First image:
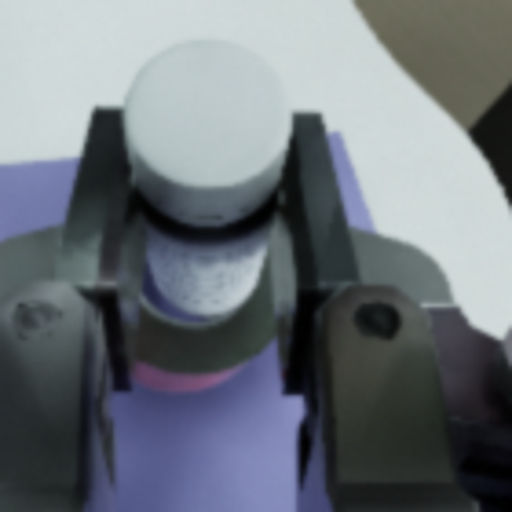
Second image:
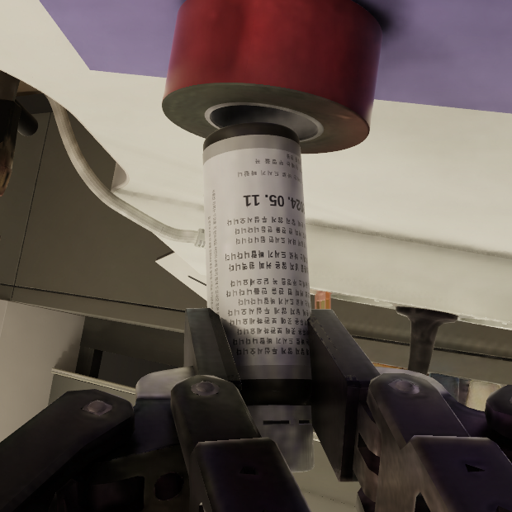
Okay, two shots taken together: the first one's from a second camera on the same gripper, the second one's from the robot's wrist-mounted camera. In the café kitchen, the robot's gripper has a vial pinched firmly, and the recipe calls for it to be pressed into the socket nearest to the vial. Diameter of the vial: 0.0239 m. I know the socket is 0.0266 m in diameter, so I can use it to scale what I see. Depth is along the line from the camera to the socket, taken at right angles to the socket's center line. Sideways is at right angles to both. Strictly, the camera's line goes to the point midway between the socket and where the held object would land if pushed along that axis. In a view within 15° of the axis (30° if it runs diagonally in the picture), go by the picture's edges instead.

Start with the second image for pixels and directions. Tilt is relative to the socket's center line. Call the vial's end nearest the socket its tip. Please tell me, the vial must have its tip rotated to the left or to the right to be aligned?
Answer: To the right.
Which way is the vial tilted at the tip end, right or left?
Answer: Left
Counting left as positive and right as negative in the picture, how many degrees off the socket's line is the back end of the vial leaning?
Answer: -11.4°
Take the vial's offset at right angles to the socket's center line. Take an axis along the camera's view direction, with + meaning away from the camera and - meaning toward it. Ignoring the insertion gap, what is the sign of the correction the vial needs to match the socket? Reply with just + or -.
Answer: +
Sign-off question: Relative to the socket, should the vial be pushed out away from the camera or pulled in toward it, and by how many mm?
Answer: Out away from the camera, 2.2 mm
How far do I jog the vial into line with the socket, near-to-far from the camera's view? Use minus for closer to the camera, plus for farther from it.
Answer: +2.2 mm
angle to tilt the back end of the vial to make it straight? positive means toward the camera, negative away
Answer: -5.3°
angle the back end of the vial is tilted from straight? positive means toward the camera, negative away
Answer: +5.3°
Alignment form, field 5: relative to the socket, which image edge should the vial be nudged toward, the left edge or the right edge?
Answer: Right edge
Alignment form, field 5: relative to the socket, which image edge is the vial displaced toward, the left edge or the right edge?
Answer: Left edge
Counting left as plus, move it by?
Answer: -2.5 mm
